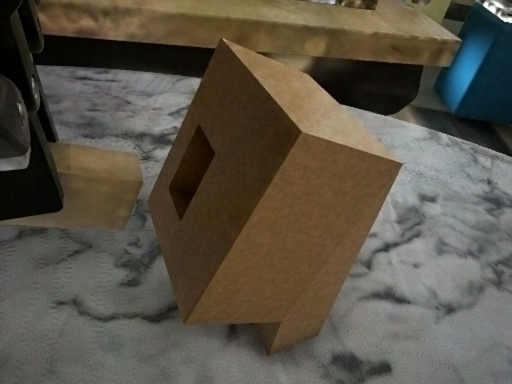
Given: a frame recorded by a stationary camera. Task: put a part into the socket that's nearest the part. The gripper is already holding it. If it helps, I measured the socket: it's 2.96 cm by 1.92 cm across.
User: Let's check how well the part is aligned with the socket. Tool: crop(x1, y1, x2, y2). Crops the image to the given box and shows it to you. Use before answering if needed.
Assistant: crop(20, 60, 250, 290)
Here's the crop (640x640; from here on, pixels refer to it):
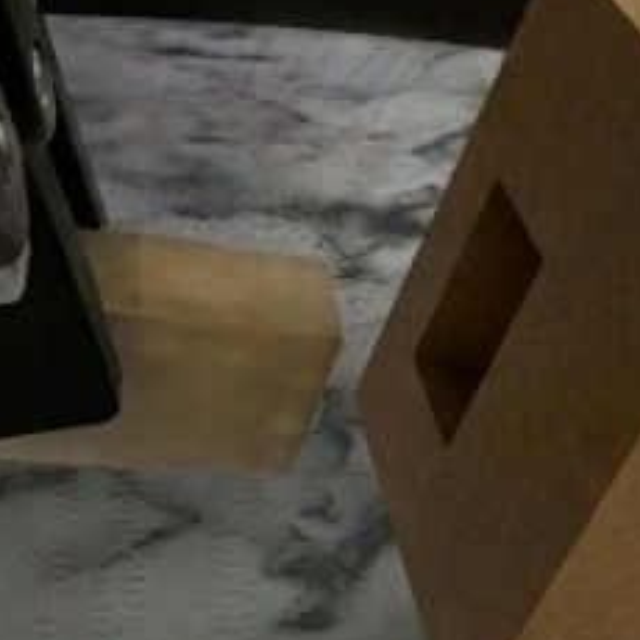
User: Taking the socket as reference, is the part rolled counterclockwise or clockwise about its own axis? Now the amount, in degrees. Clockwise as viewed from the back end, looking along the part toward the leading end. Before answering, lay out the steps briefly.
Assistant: Across its leading end, its midline runs from (285, 436) to (337, 297)
Matched to the socket, that would run from (287, 444) to (336, 290)
So it's rolled about 7° clockwise
Final answer: 7° clockwise
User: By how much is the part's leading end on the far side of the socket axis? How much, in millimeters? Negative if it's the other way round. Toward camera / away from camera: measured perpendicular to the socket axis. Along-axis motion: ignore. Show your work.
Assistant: Leading end at (310, 370), socket at (472, 313)
Gap along the axis ≈ 15.0 mm
Pushed straight in, it lands at (419, 387)
Its miss has a component of 39.2 px farther from the camera
Scale that way ≈ 3.22 px/mm
Offset = 39.2 / 3.22 = 12.2 mm
Final answer: 12.2
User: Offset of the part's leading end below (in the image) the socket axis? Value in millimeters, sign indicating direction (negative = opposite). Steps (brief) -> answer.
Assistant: Leading end at (310, 370), socket at (472, 313)
Gap along the axis ≈ 15.0 mm
Pushed straight in, it lands at (419, 387)
Its miss has a component of 81.7 px down in the image
Scale that way ≈ 7.66 px/mm
Offset = 81.7 / 7.66 = 10.7 mm
Final answer: 10.7
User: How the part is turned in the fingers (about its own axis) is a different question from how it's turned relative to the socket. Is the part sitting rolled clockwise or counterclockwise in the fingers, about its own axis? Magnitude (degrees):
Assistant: 2° counterclockwise
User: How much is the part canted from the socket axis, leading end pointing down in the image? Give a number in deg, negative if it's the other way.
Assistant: -3
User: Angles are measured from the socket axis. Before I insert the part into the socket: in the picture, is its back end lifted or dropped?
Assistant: Dropped
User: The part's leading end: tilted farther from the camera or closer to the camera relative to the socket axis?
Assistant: closer
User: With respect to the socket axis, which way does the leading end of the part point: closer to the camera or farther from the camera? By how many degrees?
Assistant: 4° closer
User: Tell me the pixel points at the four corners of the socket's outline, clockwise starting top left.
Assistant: (497, 176), (544, 260), (446, 450), (412, 356)
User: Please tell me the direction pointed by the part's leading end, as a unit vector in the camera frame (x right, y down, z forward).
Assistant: [0.85, 0.11, 0.52]
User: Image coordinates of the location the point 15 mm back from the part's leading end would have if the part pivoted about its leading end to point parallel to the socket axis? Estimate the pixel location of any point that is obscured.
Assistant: (188, 351)
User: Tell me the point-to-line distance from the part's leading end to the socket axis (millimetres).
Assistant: 16.2
